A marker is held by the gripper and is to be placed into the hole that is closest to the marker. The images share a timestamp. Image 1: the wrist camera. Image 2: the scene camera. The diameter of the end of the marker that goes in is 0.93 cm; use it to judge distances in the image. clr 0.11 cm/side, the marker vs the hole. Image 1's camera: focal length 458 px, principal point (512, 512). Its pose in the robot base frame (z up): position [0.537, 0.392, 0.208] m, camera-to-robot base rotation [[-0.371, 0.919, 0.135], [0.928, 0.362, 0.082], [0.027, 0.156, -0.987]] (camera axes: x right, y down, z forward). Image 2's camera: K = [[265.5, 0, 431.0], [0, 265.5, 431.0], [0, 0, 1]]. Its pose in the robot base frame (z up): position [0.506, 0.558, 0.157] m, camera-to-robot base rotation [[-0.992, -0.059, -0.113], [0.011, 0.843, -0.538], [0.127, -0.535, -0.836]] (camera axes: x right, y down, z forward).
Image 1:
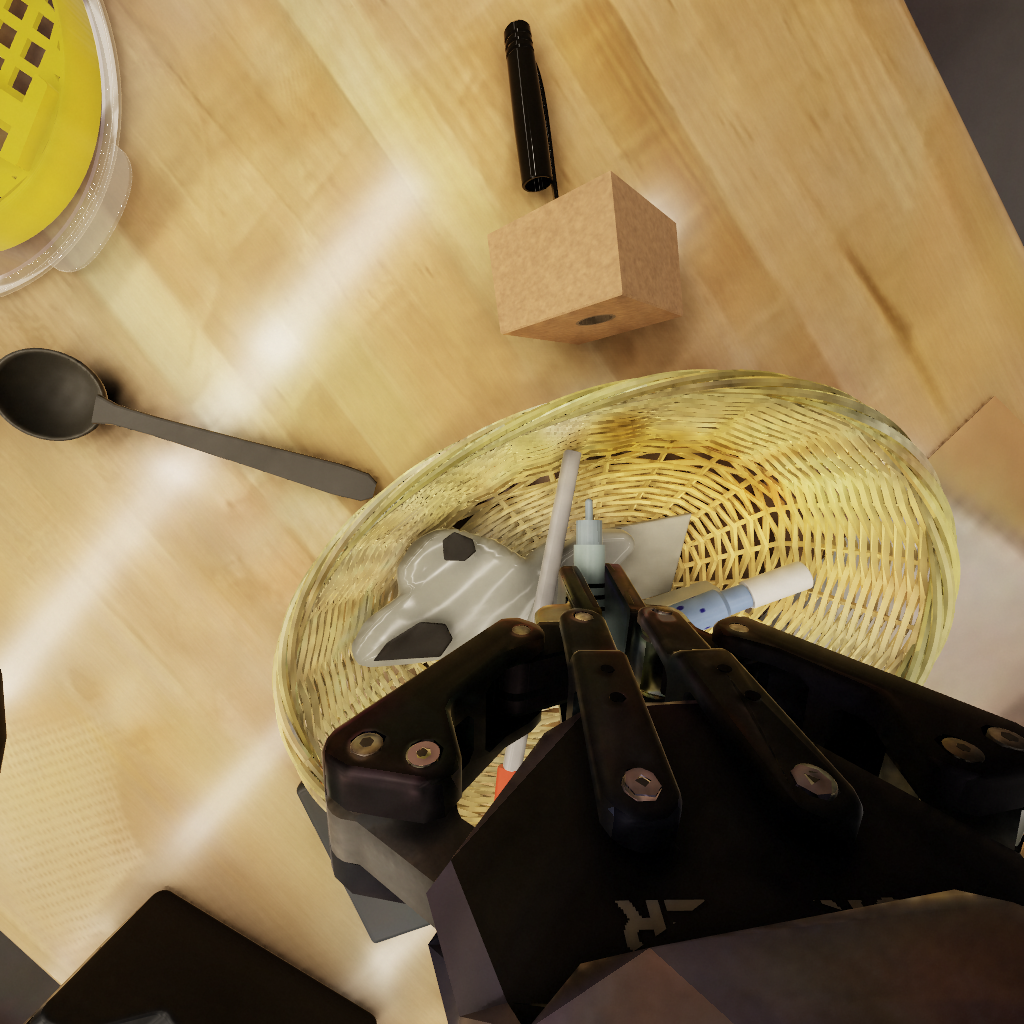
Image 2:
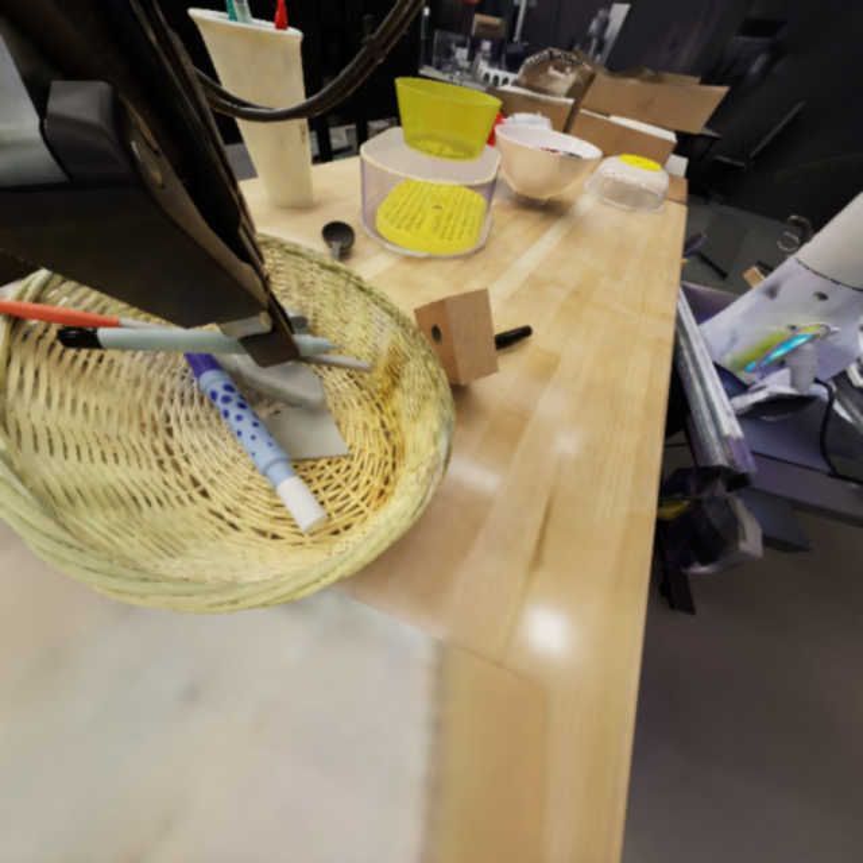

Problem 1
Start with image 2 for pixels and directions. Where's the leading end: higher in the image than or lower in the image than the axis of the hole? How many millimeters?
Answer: higher, 7.6 mm
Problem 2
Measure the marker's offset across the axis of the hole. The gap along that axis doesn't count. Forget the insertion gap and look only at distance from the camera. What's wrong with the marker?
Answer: Too far from the camera.
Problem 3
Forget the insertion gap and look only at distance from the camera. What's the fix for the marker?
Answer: Move it toward the camera.
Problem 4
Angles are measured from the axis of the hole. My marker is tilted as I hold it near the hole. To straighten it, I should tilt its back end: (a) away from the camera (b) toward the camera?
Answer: a
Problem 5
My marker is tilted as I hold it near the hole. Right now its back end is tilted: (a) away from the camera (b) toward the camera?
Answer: b
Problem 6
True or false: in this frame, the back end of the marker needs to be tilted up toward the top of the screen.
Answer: False
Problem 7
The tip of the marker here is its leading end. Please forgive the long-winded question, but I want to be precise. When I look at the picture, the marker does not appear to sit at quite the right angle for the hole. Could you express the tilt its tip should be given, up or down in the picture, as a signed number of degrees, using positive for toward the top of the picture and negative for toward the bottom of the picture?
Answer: +16°
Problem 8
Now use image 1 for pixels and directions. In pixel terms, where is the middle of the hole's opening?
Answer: (595, 320)
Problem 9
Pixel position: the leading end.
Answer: (588, 498)
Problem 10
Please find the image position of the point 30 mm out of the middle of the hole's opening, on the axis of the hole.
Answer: (605, 408)
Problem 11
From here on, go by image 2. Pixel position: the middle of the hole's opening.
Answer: (436, 334)
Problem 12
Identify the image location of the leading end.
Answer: (341, 346)
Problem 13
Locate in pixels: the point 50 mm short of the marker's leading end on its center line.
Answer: (240, 343)
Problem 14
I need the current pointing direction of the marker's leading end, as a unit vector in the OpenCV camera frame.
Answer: [0.87, -0.12, 0.48]
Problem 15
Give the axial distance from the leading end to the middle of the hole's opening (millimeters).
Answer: 61.0 mm
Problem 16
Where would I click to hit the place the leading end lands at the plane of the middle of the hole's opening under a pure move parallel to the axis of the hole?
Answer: (429, 324)
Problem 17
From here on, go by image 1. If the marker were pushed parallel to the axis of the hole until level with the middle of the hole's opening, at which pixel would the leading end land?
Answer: (568, 323)
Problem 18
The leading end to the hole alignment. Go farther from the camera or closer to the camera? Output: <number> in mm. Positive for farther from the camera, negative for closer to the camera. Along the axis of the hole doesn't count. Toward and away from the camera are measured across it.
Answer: 3.4
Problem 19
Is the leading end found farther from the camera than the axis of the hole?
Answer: no
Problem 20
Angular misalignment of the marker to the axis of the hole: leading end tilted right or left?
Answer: right
